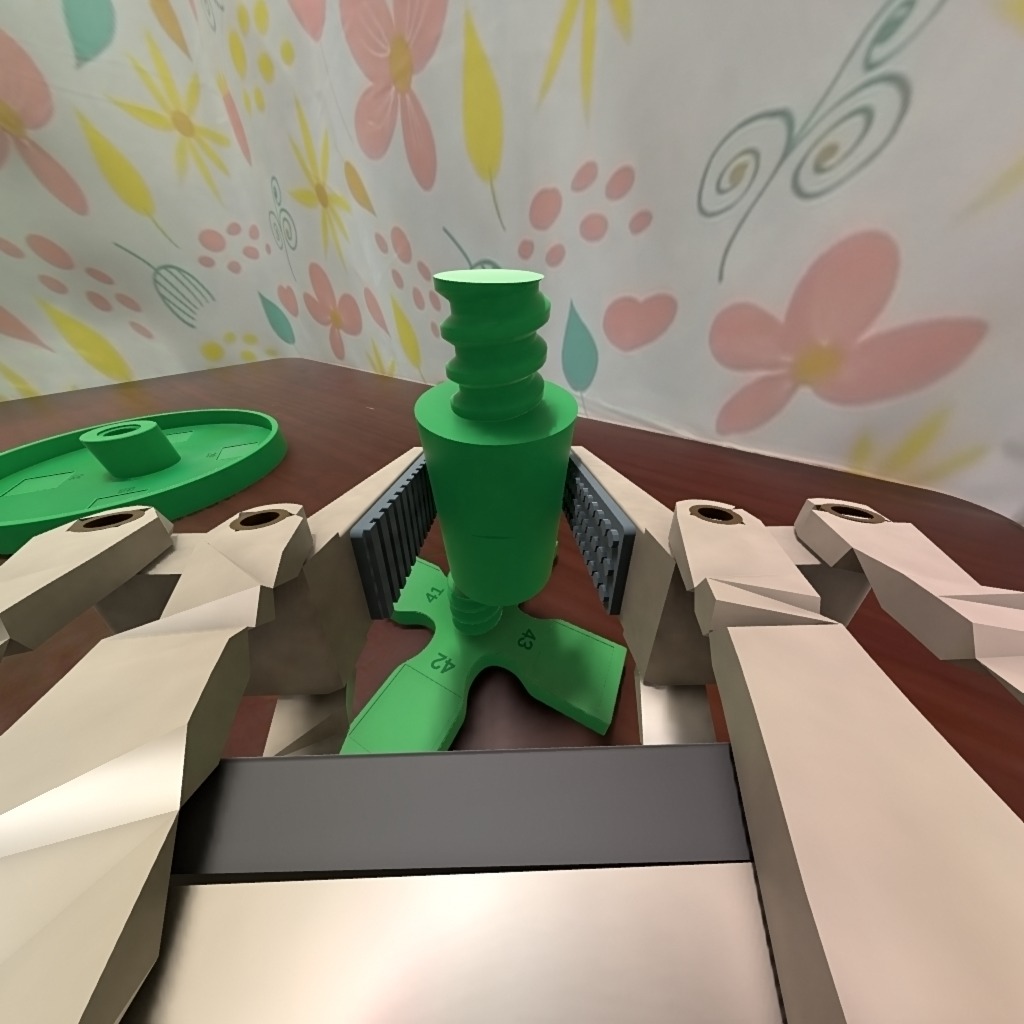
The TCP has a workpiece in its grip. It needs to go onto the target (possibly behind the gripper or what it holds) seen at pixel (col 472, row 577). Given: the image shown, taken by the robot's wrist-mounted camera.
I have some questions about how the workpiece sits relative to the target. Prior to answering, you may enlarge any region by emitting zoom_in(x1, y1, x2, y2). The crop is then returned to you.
zoom_in(340, 360, 610, 630)
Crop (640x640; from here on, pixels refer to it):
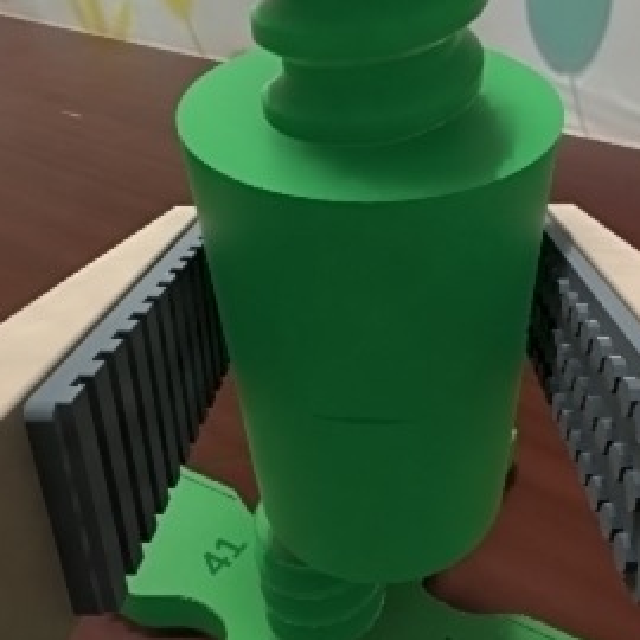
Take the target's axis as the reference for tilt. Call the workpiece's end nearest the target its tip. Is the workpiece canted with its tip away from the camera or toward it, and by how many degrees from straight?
Tip away from the camera, 6°
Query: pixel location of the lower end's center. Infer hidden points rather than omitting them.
x=382, y=473
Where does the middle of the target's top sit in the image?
x=314, y=515
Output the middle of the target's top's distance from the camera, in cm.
13.1 cm
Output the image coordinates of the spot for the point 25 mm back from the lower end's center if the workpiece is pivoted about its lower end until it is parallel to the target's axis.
x=380, y=359
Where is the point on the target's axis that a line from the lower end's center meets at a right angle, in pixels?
x=312, y=487
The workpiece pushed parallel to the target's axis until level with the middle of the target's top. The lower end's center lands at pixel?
x=382, y=501
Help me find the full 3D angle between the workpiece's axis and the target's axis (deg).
6
